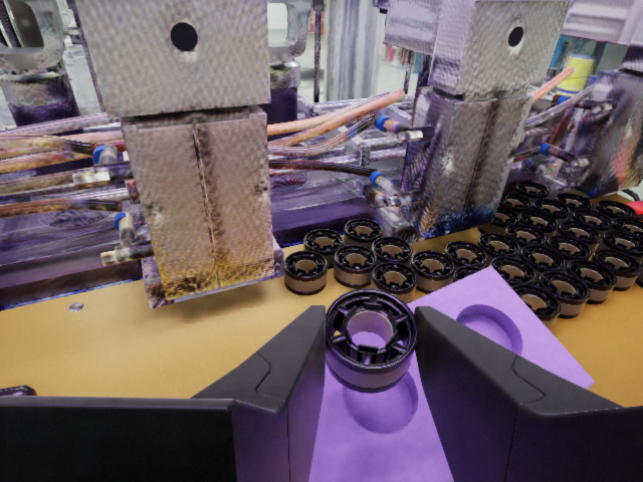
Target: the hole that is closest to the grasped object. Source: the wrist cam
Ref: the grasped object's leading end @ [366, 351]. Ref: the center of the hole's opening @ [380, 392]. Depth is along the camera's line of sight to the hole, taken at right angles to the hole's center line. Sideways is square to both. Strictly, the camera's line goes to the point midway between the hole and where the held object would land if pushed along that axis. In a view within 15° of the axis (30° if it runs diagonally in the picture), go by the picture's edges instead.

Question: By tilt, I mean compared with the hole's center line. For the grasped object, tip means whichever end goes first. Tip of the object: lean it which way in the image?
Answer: Left
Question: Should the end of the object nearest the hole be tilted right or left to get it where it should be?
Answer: left
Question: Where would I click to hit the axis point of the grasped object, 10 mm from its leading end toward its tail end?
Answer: [369, 332]
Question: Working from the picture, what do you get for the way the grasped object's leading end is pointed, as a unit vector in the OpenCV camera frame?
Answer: [0.01, 0.71, 0.71]
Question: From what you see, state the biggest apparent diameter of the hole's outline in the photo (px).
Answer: 82 px
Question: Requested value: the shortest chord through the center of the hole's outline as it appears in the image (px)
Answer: 72 px
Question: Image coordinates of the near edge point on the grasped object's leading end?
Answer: [345, 386]
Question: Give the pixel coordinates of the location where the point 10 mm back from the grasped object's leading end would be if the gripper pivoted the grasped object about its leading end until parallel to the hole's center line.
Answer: [373, 337]
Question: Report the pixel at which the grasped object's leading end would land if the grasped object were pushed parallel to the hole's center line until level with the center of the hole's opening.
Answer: [352, 382]
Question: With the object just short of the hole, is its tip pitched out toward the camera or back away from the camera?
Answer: Out toward the camera
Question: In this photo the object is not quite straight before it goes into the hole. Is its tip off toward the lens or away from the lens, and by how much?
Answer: Toward the lens, 4°
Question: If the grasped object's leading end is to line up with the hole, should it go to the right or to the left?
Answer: Right
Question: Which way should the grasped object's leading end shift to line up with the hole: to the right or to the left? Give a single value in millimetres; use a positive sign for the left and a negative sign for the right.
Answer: -10
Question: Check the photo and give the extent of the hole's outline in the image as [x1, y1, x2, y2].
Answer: [342, 355, 418, 434]
